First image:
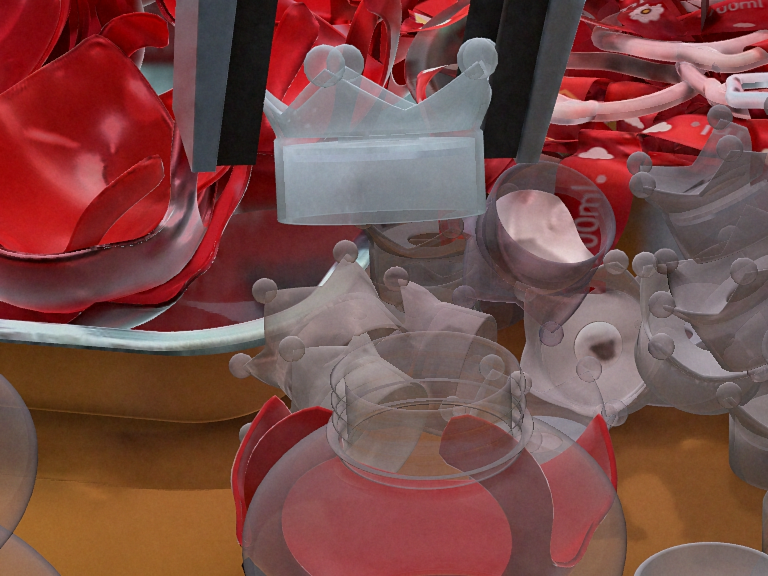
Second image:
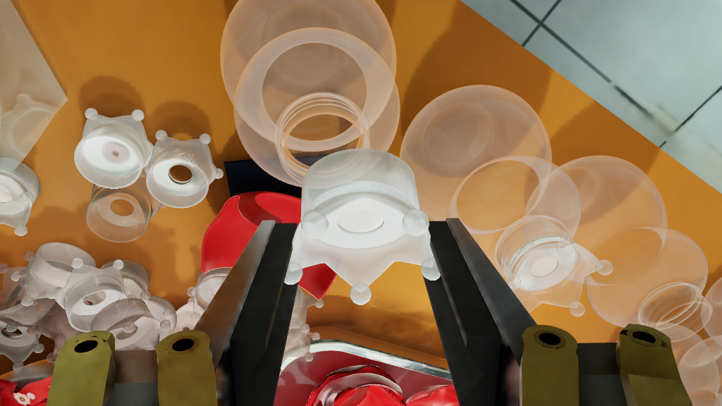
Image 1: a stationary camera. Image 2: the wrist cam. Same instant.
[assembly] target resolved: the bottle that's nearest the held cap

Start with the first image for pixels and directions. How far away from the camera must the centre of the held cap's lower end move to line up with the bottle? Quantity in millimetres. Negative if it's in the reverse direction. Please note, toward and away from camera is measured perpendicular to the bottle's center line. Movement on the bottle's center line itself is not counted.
7.2

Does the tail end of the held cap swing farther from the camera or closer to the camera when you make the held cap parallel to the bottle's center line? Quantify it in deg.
Closer, 20 degrees

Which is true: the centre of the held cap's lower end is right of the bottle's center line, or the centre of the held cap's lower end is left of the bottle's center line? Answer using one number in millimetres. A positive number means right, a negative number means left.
-7.0
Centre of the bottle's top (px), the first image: x=425, y=369
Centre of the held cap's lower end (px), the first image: x=382, y=217
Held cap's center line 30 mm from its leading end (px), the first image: x=374, y=54
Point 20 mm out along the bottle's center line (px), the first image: x=421, y=275
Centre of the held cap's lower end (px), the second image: x=358, y=186
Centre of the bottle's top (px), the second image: x=325, y=152
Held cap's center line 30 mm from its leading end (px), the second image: x=363, y=263
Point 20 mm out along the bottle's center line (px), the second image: x=330, y=177
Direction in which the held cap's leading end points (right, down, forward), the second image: [-0.05, -0.80, 0.60]
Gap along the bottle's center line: 35.5 mm
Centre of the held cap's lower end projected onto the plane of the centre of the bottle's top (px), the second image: x=346, y=139
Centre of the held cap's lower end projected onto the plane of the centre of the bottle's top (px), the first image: x=390, y=388

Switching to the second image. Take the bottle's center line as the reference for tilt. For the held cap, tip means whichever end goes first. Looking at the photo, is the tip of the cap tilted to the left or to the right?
To the right.

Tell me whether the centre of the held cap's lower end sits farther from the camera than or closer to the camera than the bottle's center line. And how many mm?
Closer, 3.8 mm
